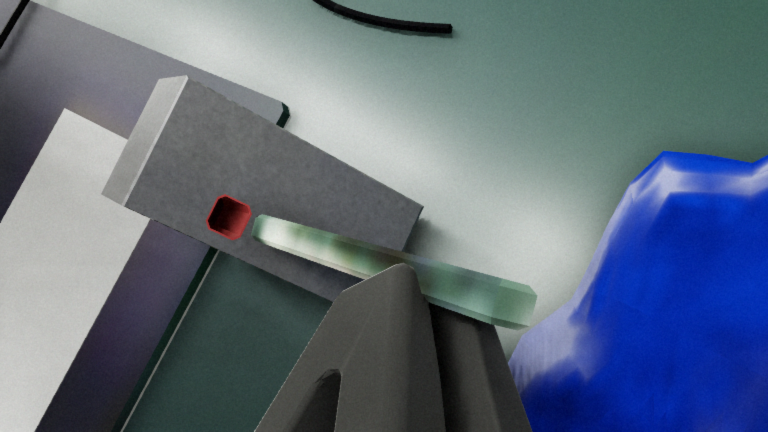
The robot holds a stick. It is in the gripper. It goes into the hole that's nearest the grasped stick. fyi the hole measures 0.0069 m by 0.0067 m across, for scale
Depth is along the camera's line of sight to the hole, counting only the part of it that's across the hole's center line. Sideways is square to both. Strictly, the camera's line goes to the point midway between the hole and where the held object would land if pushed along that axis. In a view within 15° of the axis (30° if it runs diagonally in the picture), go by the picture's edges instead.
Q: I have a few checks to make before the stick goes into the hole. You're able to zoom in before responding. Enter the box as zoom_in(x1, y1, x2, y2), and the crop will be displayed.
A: zoom_in(150, 100, 350, 300)
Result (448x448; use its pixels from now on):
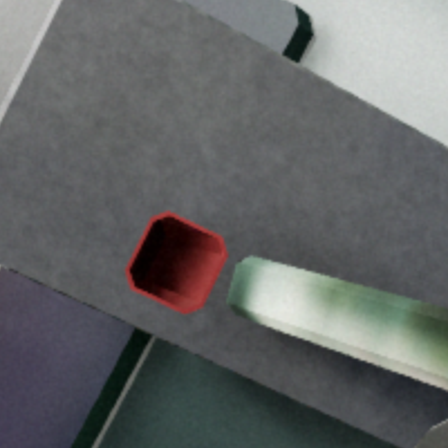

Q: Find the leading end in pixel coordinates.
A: (260, 289)

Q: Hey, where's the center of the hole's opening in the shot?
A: (177, 262)

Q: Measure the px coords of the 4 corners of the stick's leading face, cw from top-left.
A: (239, 252), (297, 268), (281, 326), (223, 311)

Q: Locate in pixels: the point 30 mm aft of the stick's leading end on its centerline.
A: (408, 335)

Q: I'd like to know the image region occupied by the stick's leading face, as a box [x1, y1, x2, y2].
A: [223, 252, 297, 326]

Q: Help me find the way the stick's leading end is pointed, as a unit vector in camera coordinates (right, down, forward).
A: [-0.46, -0.09, 0.88]

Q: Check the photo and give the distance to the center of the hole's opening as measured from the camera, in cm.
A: 16.8 cm

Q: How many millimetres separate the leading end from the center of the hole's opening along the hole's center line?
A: 7.8 mm

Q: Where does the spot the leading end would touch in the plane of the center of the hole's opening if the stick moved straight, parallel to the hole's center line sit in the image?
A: (230, 278)

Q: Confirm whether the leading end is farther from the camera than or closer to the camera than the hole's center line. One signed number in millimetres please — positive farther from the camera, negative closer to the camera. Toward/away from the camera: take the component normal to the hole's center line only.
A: 5.0

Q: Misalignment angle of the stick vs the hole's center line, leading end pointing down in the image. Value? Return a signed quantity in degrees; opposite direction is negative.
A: 1

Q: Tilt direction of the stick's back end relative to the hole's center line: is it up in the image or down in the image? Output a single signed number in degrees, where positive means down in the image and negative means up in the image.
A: -1

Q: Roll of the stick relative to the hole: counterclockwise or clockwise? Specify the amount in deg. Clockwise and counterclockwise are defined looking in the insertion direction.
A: Counterclockwise, 11°

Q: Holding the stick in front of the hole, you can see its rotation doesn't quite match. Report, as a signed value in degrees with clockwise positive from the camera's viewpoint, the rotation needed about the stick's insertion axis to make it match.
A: +11 degrees
